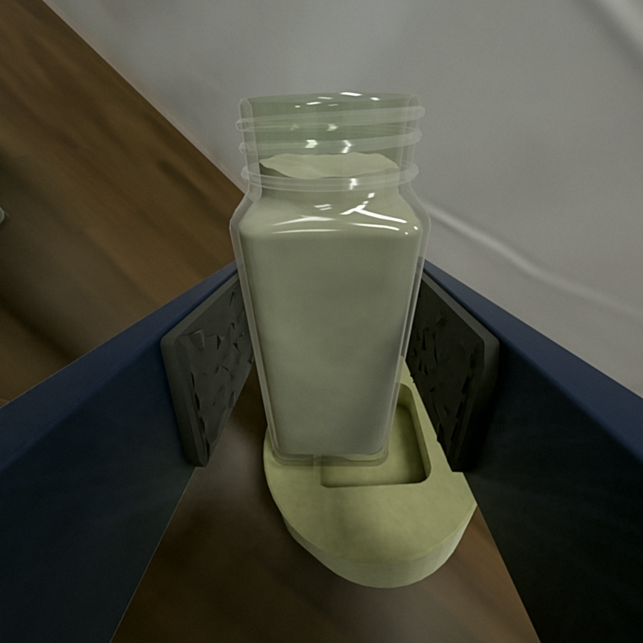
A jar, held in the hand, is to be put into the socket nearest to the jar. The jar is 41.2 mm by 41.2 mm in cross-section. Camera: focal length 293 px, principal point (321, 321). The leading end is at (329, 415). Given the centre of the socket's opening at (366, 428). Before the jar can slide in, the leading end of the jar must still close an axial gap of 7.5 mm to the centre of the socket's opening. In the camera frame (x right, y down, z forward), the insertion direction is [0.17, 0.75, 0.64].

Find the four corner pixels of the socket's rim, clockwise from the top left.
(316, 389), (409, 381), (435, 482), (312, 488)
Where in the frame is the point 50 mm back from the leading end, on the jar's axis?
(329, 308)
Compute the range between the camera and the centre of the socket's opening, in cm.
12.5 cm
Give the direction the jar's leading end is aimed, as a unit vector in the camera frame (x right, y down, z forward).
[0.02, 0.82, 0.57]
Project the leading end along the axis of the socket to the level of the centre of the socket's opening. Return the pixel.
(332, 425)
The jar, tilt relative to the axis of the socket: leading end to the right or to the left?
left
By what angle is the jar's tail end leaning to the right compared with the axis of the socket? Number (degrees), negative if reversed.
9.4
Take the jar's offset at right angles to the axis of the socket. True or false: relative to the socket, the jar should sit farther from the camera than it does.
False
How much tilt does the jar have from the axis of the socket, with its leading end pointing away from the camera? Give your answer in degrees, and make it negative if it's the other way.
-4.6
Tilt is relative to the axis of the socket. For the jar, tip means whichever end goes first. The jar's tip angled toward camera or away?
toward
